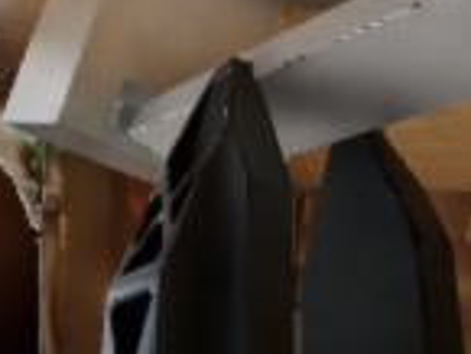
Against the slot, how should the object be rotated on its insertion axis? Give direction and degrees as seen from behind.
Anticlockwise 11°
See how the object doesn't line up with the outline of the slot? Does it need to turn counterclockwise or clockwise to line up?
counterclockwise
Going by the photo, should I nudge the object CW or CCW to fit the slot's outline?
Nudge it 11° CCW.
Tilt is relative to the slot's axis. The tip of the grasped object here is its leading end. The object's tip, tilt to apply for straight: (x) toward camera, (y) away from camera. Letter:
x
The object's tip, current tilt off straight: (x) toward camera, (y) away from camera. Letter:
y
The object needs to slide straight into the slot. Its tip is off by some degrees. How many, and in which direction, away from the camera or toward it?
3 degrees, away from the camera.
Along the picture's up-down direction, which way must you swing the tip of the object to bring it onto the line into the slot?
Upward
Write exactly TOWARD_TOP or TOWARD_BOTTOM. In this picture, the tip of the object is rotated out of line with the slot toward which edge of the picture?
TOWARD_BOTTOM
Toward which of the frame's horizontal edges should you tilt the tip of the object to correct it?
Toward the top edge
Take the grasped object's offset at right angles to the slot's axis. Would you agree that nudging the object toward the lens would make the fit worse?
No
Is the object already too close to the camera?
No
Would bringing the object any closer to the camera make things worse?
No
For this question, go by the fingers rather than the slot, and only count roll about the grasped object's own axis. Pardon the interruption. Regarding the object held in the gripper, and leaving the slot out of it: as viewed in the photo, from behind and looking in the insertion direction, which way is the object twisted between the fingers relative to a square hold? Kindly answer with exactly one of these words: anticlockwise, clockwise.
clockwise
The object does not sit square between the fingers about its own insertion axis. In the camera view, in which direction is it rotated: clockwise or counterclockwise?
Clockwise
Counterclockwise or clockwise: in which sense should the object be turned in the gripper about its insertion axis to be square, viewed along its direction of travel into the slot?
Counterclockwise
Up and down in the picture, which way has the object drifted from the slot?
Down
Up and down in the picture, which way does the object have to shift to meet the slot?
Up
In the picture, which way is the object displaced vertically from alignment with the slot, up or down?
Down
